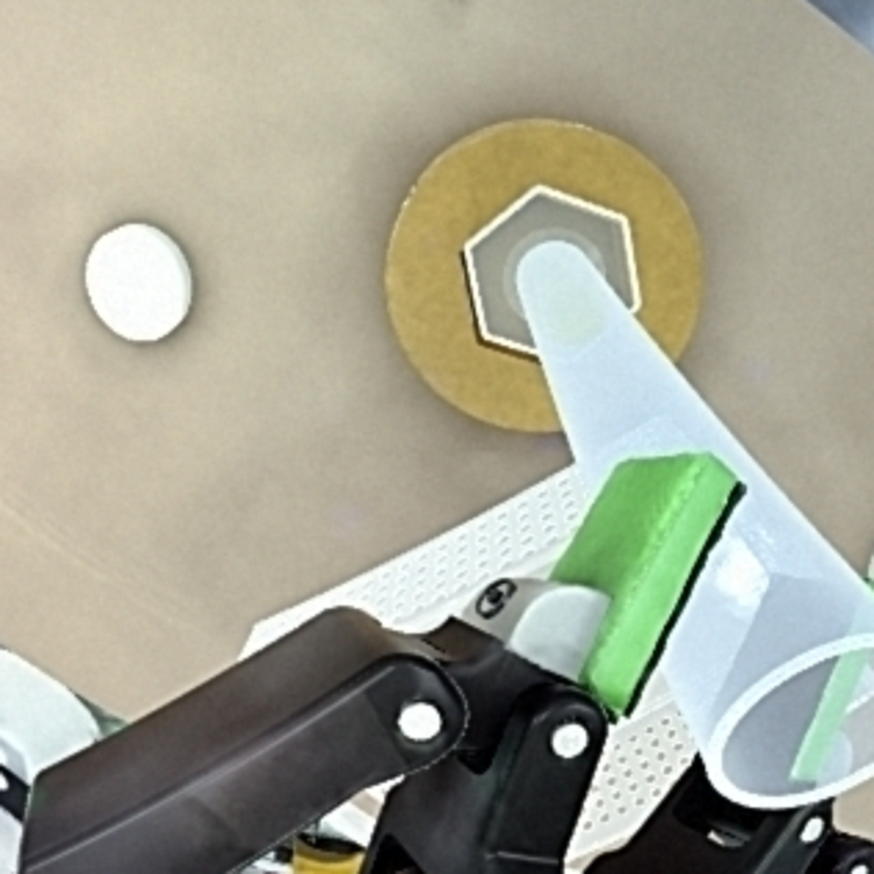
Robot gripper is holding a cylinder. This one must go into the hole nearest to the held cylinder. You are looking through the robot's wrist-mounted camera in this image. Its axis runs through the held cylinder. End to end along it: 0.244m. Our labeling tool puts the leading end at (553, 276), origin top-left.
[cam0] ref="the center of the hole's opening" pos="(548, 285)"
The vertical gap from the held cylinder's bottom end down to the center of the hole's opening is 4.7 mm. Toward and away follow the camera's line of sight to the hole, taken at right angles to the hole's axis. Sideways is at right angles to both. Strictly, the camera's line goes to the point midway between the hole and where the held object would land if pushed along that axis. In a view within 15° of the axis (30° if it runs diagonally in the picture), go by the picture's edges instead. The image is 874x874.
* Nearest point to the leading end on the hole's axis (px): (549, 288)
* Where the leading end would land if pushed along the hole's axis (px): (552, 273)
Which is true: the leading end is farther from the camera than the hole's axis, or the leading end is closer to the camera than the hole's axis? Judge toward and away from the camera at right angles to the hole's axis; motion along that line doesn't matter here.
Closer
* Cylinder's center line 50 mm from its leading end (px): (572, 311)
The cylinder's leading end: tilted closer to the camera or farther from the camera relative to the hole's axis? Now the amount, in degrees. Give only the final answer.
Closer, 1°
